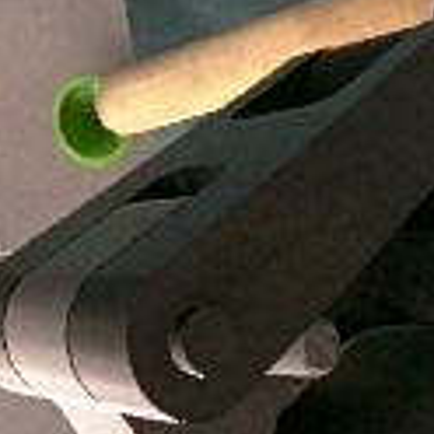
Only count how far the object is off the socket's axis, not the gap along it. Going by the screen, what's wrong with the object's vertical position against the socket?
It's high
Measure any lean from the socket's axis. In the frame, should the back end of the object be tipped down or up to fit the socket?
down
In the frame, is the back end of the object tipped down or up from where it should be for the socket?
up
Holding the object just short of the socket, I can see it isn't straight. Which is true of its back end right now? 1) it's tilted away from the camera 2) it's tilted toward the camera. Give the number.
1
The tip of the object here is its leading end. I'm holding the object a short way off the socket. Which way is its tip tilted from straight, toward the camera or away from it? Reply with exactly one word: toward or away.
toward
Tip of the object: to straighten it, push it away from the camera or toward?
Away
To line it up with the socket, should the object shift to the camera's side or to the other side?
the camera's side
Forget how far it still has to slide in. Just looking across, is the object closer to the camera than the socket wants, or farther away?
farther away
